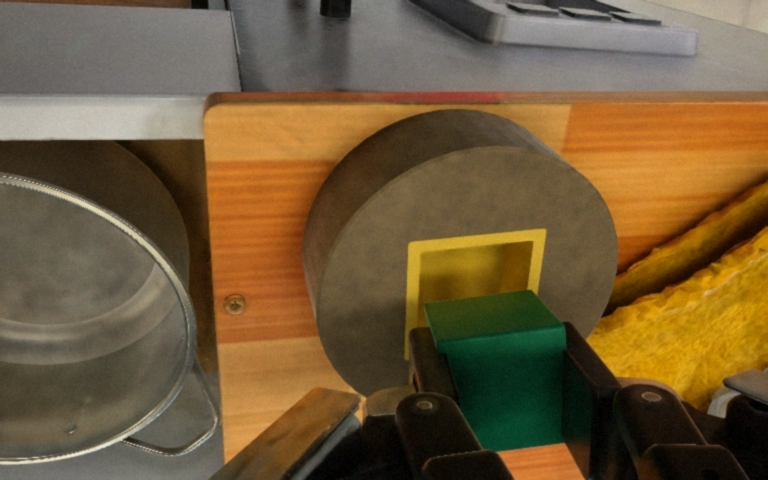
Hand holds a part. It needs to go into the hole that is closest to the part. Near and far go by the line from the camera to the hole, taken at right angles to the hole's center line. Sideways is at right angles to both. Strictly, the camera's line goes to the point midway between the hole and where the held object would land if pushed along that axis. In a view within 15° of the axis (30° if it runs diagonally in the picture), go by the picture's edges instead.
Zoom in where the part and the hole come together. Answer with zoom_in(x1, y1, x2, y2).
zoom_in(340, 140, 660, 460)
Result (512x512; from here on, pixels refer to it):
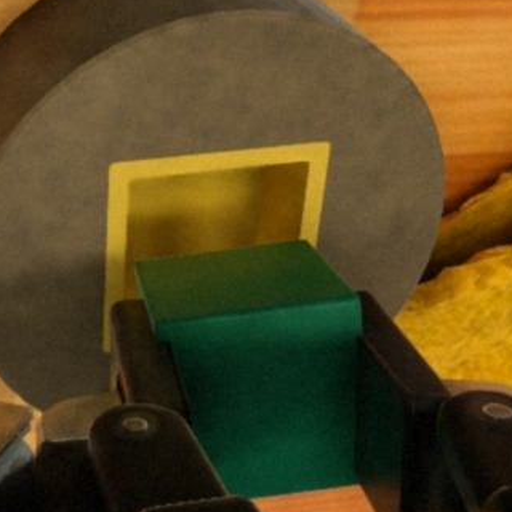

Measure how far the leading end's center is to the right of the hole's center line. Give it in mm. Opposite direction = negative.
-5.0

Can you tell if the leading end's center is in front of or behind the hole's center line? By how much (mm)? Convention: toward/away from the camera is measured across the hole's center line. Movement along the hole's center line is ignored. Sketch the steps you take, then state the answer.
Leading end at [228, 331], hole at [213, 250]
Gap along the axis ≈ 9.8 mm
Pushed straight in, it lands at [208, 297]
Its miss has a component of 38.2 px away from the viewer
Scale that way ≈ 4.44 px/mm
Offset = 38.2 / 4.44 = 8.6 mm
=> 8.6 mm behind

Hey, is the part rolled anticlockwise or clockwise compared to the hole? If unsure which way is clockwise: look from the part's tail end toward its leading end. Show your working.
Across its leading end, its midline runs from [142, 342] to [313, 319]
Matched to the hole, that would run from [141, 334] to [313, 327]
So it's rolled about 5° anticlockwise
=> anticlockwise

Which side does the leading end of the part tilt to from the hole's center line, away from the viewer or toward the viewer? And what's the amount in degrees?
19 deg away

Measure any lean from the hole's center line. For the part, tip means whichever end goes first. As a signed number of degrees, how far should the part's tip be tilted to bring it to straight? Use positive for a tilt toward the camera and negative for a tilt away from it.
+19°
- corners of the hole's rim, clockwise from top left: [128, 179], [310, 160], [289, 313], [121, 335]
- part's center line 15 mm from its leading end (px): [246, 366]
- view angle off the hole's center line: 39 deg
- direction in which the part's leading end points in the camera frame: [-0.04, -0.21, 0.98]
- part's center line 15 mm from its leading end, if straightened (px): [261, 388]
